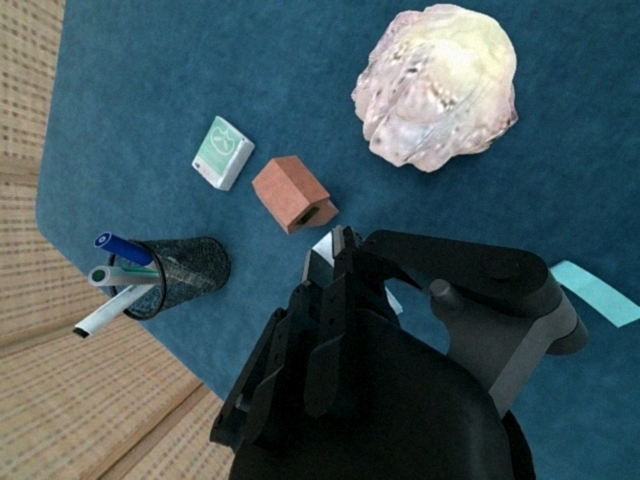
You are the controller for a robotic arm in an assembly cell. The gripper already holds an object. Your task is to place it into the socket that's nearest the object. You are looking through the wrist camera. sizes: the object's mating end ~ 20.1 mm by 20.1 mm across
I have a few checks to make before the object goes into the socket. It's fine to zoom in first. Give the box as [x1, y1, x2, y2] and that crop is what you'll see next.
[270, 180, 370, 280]
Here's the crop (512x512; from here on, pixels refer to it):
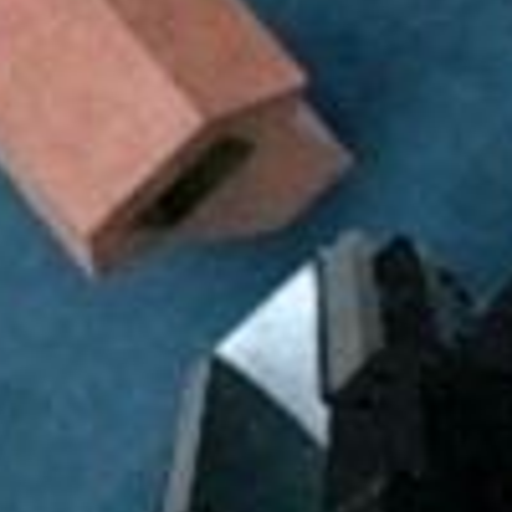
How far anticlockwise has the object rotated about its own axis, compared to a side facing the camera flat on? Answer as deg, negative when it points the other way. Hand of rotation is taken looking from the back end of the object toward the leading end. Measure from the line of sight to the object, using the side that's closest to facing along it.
20
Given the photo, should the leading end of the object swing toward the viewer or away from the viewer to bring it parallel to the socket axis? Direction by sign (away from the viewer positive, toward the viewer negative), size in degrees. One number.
0
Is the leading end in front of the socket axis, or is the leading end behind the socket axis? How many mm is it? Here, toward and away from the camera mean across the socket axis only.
Can't tell exactly from this view: somewhere between 12 mm in front and 1 mm behind. A closer look or another angle would help.
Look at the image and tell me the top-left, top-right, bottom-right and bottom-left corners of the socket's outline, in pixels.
[124, 228], [221, 136], [262, 146], [175, 227]
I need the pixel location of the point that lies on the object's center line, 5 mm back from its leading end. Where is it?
[302, 313]
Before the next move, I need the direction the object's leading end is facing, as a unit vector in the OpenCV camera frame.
[-0.63, -0.77, 0.13]
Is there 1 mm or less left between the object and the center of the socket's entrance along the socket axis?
No
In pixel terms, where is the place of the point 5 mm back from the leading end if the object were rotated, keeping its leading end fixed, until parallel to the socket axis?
[302, 313]
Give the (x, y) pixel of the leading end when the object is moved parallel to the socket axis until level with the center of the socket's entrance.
[187, 173]
